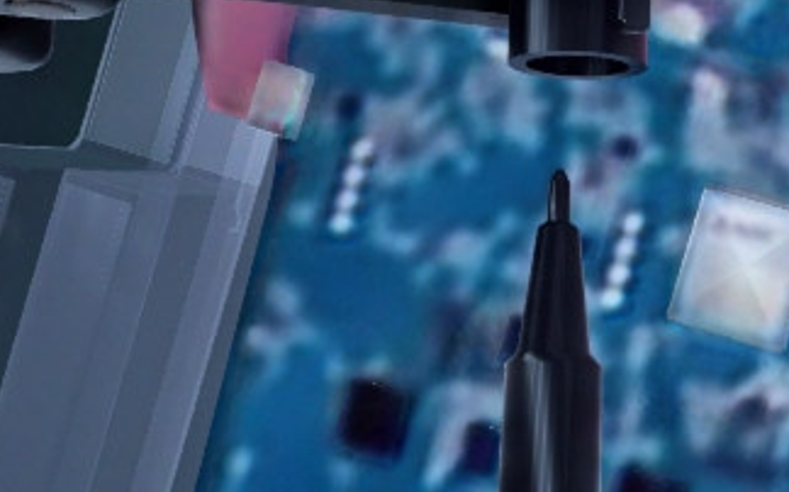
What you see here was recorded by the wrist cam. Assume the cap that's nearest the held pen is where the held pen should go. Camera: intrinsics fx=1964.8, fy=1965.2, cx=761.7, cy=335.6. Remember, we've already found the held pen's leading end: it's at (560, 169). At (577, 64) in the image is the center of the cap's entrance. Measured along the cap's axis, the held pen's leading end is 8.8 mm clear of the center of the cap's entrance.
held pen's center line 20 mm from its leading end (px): (551, 431)
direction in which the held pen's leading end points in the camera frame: [0.03, -1.00, 0.07]
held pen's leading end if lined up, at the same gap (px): (572, 176)
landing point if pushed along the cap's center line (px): (565, 55)
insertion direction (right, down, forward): [0.03, -1.00, 0.08]
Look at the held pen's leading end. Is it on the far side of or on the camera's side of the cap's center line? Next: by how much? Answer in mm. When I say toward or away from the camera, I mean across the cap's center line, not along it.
camera's side, 3.1 mm
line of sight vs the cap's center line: 78.0°
